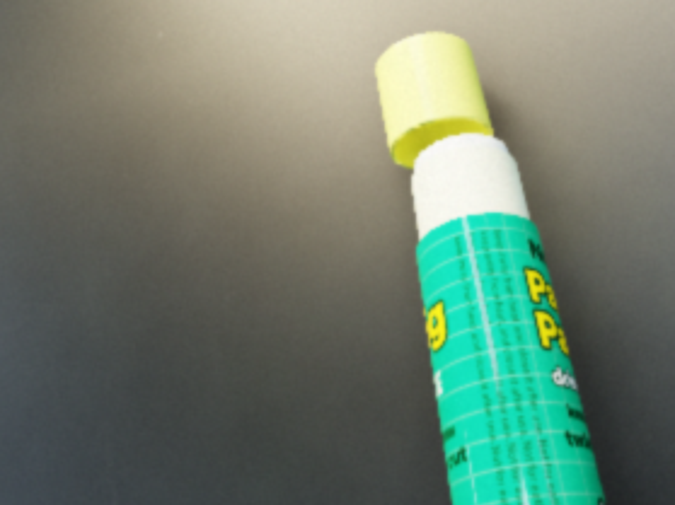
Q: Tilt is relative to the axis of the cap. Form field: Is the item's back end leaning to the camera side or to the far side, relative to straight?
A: The back end leans 7° to the camera side.

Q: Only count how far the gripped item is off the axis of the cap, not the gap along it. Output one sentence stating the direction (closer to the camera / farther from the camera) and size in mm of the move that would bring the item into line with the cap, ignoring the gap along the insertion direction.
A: Move it 17 mm farther from the camera.

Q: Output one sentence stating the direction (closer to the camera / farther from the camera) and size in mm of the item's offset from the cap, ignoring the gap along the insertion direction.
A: The item is 17 mm closer to the camera.

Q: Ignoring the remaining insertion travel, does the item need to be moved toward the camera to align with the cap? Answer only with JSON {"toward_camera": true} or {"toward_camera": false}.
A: {"toward_camera": false}

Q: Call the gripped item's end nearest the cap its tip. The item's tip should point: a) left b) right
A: a

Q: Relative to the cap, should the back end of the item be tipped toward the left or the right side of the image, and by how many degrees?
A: Toward the right side, 2 degrees

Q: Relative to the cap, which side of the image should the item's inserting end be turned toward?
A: Left

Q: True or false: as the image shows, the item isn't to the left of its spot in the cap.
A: True

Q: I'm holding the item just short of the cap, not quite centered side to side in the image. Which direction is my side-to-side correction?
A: Leftward.

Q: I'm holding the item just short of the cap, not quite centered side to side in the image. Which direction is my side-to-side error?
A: Rightward.
